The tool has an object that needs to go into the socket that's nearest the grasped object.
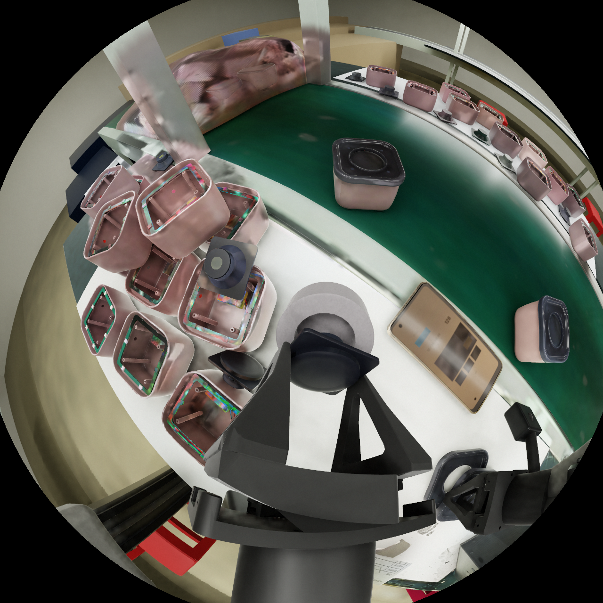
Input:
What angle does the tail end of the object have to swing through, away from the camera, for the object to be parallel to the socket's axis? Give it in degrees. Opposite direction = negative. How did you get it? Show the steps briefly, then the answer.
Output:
Leading end at [323, 345]
20 mm back along its center line: [322, 369]
If it were straight, that would be at [321, 362]
The difference has a component of 8.3 px further from the camera
At about 1.29 px/mm, that's 8.3 / 1.29 = 6.4 mm
Its tail end leans asin(6.4 / 20) = 19° that way, so its leading end points nearer to the camera
=> -19
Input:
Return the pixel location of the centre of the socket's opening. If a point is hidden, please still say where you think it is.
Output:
[324, 341]
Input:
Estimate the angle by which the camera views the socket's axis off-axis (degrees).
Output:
30°
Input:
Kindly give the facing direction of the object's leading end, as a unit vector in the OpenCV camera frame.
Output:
[0.11, -0.62, 0.77]
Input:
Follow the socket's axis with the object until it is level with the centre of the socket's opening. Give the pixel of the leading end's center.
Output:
[324, 341]
